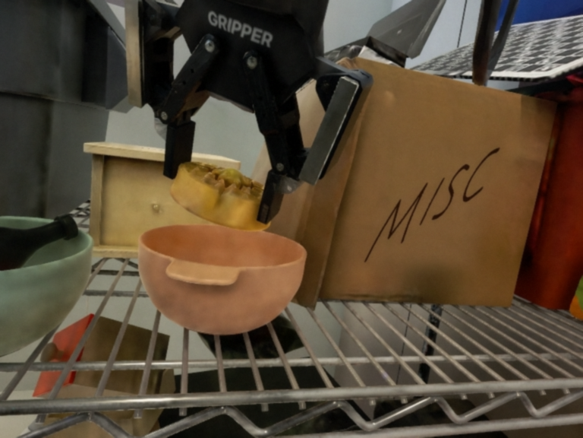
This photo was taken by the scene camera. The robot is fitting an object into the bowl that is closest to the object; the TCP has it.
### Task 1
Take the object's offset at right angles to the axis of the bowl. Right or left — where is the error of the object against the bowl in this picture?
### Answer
Left
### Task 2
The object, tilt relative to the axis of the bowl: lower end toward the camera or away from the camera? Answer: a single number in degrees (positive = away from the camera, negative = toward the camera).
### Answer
9
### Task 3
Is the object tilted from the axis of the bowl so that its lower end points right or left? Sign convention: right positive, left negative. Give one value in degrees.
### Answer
-13
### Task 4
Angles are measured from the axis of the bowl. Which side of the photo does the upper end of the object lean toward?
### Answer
The right.
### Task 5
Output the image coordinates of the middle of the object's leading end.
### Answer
[220, 209]
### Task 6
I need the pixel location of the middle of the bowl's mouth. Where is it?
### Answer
[226, 241]
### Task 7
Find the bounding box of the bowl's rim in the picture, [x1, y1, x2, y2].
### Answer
[142, 224, 303, 266]
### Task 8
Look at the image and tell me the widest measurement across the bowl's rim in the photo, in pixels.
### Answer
162 px
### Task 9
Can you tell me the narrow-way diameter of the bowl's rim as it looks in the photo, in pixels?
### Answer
39 px
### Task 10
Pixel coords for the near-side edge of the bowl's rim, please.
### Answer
[224, 265]
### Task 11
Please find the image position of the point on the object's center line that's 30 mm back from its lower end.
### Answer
[234, 170]
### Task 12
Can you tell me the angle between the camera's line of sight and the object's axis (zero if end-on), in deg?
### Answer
73°
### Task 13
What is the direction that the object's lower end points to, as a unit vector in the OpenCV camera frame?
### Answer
[-0.37, 0.89, 0.26]
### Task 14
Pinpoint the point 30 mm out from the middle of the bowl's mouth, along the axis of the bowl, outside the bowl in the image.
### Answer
[230, 201]
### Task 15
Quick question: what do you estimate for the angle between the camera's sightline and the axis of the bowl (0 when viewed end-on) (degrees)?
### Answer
76°
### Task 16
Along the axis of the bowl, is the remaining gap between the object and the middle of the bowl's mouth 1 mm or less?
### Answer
no
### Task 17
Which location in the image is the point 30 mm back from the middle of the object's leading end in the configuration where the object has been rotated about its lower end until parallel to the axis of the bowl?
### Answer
[224, 167]
